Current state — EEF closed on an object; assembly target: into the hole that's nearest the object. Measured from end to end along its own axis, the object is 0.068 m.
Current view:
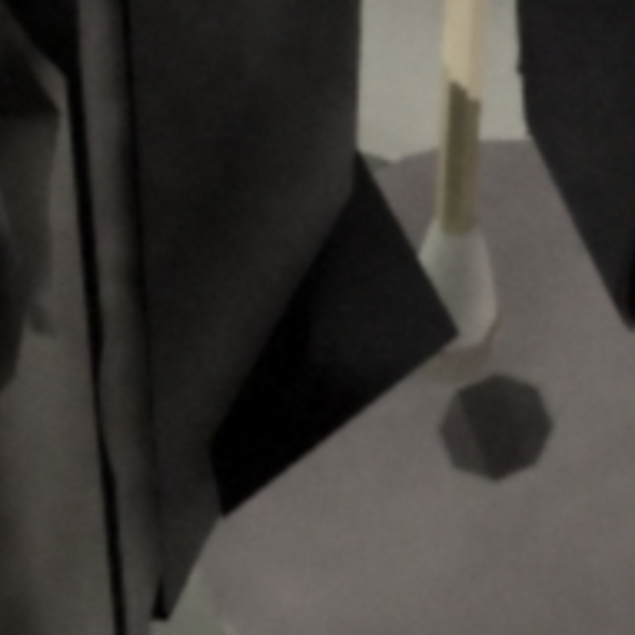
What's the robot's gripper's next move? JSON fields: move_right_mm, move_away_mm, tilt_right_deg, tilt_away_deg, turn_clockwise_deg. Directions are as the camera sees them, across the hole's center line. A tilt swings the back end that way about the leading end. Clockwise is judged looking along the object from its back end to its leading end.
{"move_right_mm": 1.3, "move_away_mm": 2.9, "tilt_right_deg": -14, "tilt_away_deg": -9, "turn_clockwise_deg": 0}
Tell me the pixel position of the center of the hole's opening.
(495, 427)
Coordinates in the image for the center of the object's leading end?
(448, 365)
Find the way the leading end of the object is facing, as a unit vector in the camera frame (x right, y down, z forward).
[-0.06, 0.68, 0.73]
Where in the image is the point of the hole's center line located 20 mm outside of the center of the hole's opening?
(445, 290)
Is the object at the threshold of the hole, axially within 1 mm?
No
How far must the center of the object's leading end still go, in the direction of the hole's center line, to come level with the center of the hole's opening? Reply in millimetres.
17.0 mm
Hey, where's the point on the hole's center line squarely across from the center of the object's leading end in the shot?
(453, 312)
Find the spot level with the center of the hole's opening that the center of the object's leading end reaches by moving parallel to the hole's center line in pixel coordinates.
(491, 477)
